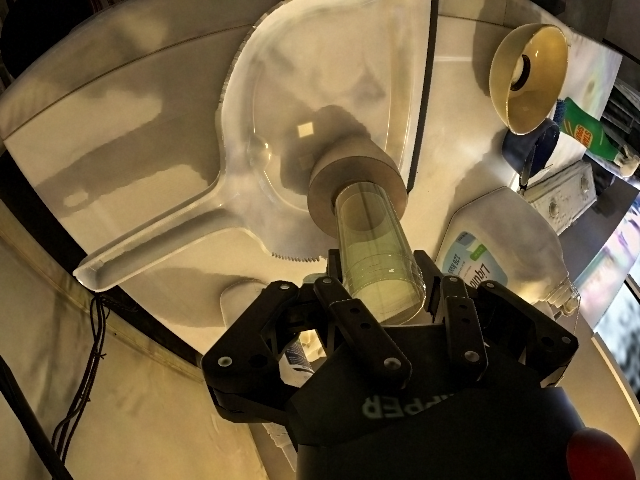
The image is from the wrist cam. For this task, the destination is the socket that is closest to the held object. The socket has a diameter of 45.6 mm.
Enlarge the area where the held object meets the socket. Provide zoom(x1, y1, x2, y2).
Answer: zoom(250, 150, 460, 360)
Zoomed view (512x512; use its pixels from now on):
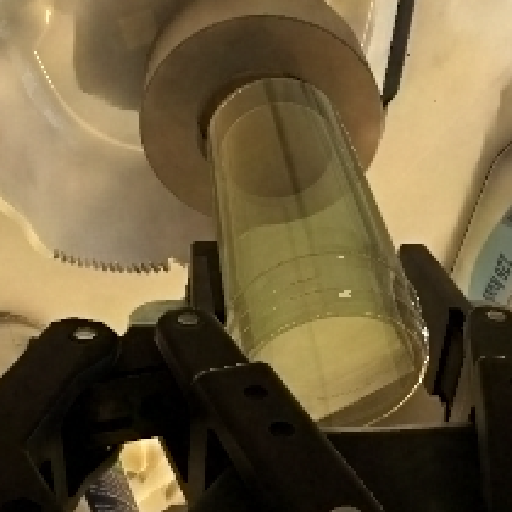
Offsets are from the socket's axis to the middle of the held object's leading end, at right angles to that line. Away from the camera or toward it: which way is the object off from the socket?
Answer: toward
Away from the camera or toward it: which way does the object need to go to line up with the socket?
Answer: away
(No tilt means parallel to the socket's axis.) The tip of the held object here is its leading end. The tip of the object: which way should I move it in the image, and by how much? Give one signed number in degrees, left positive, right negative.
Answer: -4°
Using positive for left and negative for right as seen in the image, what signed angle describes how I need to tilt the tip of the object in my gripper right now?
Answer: -4°
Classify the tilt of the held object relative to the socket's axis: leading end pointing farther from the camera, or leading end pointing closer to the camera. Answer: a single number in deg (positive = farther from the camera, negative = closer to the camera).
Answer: +1
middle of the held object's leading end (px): [274, 137]
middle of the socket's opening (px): [262, 130]
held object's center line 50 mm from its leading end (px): [297, 231]
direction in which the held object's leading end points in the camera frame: [0.00, -0.59, 0.81]
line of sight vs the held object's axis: 31°
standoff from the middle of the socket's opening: 9 mm
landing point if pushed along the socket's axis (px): [272, 123]
